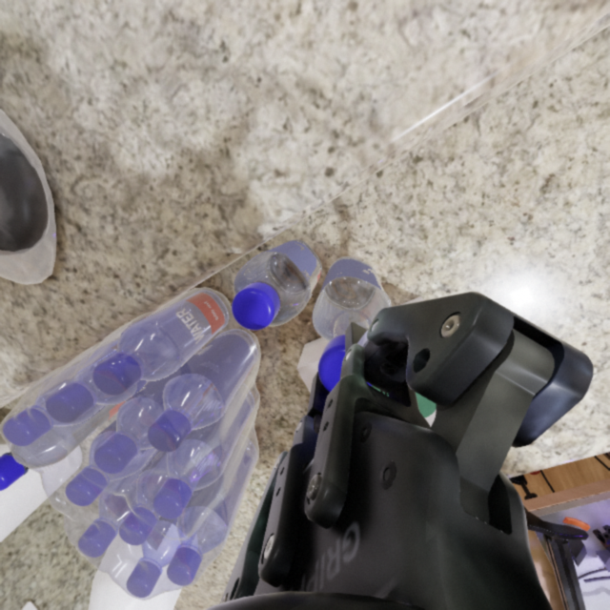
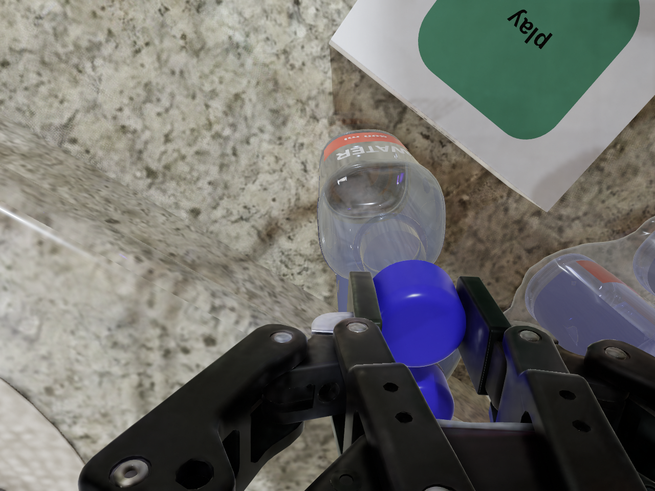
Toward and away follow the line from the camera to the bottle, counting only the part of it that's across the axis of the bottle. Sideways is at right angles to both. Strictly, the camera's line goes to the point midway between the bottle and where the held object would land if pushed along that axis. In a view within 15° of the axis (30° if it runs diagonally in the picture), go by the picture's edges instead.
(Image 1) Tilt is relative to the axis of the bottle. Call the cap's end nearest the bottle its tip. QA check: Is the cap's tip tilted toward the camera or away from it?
The tip is tilted 4° away from the camera.
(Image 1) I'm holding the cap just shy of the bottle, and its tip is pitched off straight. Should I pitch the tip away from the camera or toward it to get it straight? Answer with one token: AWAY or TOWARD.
TOWARD
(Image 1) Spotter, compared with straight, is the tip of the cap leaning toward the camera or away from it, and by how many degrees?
Away from the camera, 4°
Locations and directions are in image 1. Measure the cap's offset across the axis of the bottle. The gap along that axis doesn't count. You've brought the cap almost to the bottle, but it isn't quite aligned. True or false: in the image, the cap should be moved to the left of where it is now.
False
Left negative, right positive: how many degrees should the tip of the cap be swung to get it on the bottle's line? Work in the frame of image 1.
-5°
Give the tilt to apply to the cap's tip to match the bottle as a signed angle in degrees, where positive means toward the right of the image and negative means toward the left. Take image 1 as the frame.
-5°
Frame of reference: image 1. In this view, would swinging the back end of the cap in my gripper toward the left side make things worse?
Yes
